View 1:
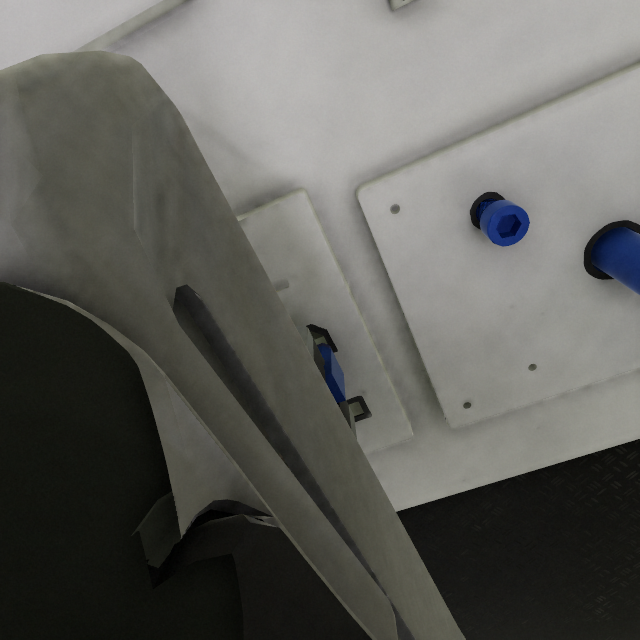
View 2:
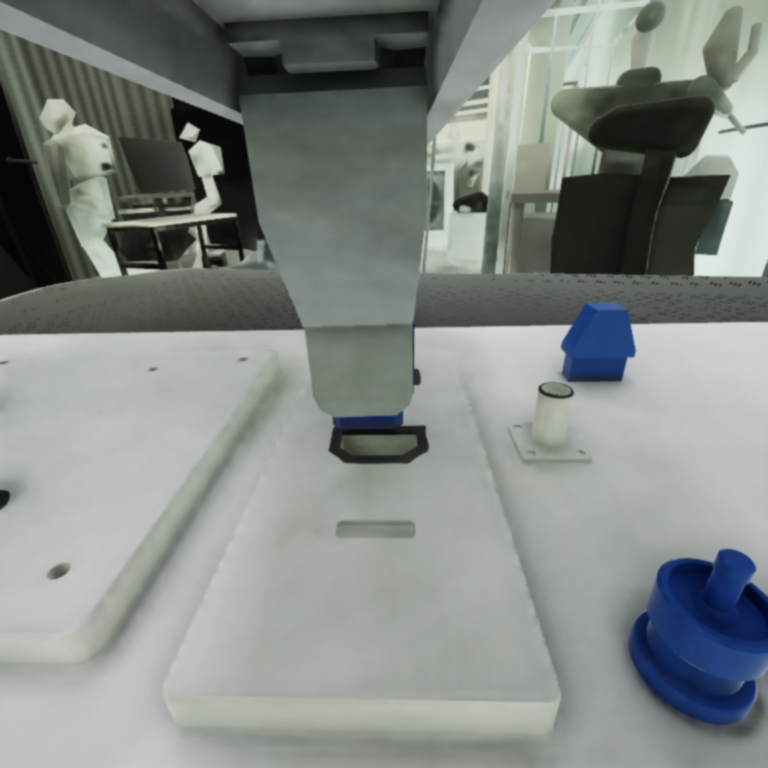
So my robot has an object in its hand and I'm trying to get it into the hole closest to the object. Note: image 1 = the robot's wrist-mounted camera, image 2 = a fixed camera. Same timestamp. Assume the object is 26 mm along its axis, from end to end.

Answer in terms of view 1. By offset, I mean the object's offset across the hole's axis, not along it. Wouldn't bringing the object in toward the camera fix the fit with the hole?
Yes
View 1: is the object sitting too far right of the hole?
yes
